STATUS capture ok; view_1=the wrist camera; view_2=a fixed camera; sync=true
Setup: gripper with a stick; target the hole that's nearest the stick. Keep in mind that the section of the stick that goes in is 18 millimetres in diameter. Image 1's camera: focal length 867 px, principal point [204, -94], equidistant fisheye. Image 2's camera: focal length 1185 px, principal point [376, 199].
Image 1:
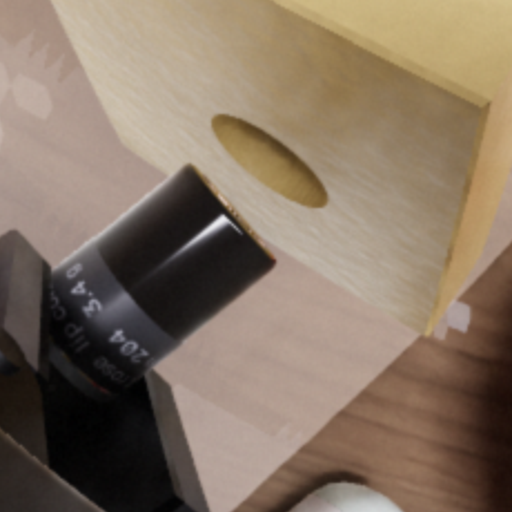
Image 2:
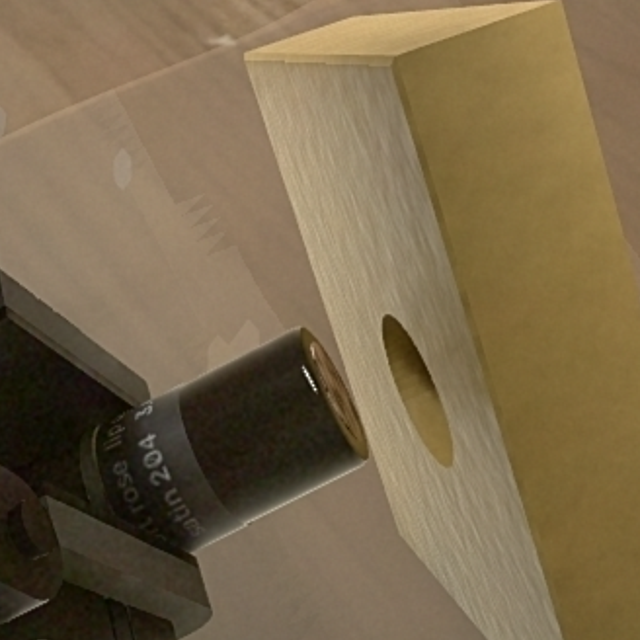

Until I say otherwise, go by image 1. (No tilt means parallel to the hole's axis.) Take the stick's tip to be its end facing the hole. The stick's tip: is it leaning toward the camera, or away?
toward
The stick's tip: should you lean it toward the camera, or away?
away
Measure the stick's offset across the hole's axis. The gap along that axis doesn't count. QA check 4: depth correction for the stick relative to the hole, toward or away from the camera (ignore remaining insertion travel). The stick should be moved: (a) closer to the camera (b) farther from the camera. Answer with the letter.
b
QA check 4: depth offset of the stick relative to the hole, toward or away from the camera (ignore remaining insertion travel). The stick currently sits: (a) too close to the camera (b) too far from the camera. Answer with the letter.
a
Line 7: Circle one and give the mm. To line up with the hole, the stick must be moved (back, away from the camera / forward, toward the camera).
Back, away from the camera, 5 mm
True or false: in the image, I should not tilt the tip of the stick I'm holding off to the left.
False
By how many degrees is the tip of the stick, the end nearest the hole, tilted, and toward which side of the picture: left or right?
11° to the right
